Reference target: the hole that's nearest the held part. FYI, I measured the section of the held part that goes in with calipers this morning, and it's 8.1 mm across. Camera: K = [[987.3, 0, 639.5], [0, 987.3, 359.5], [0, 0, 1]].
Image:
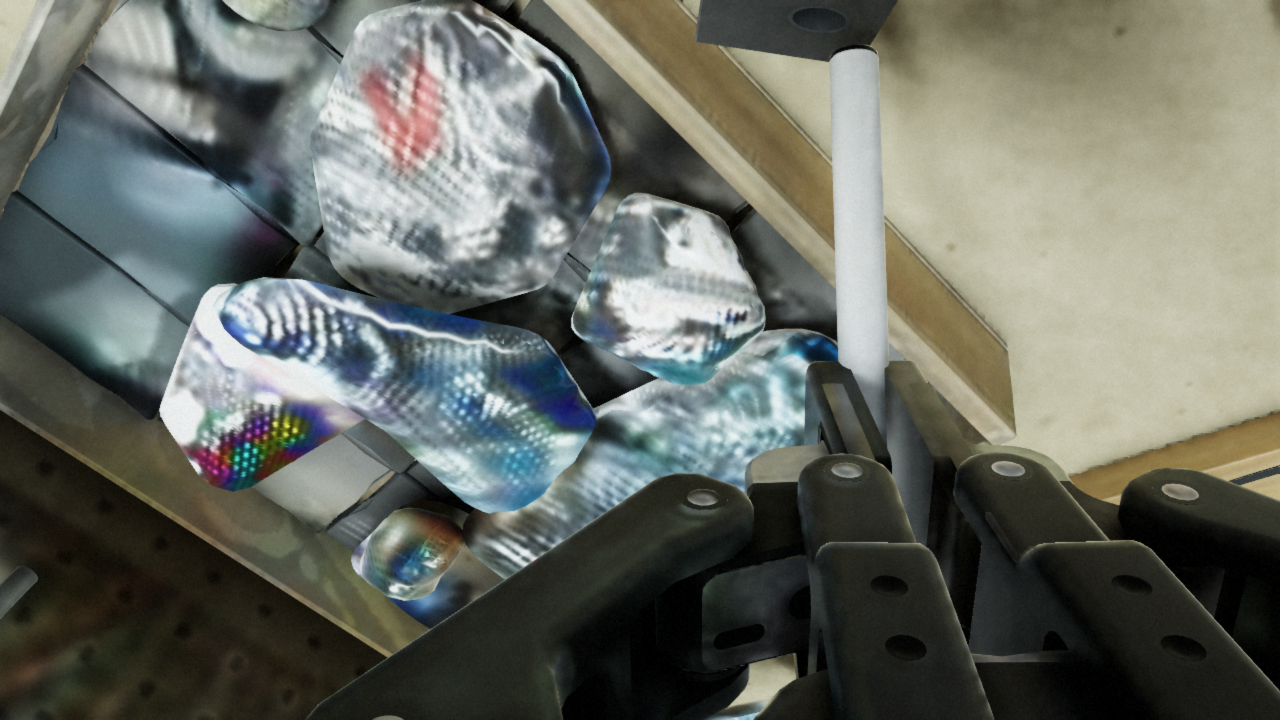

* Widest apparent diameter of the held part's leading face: 49 px
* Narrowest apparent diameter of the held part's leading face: 19 px
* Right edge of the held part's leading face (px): (878, 51)
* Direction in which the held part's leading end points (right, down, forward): [-0.01, -0.99, 0.10]
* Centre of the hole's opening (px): (819, 19)

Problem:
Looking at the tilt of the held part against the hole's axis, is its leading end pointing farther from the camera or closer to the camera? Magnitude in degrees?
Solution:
1° farther
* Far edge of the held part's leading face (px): (851, 62)
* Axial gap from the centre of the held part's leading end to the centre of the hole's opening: 7.4 mm

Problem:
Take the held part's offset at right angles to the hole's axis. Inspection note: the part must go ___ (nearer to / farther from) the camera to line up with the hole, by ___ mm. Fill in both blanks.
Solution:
Farther from, 5.3 mm

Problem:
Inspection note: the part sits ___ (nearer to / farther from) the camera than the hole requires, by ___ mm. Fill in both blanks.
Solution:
Nearer to, 5.3 mm
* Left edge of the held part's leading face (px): (829, 54)
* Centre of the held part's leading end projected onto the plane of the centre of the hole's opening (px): (859, 10)
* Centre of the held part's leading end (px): (853, 52)
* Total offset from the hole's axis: 8.4 mm
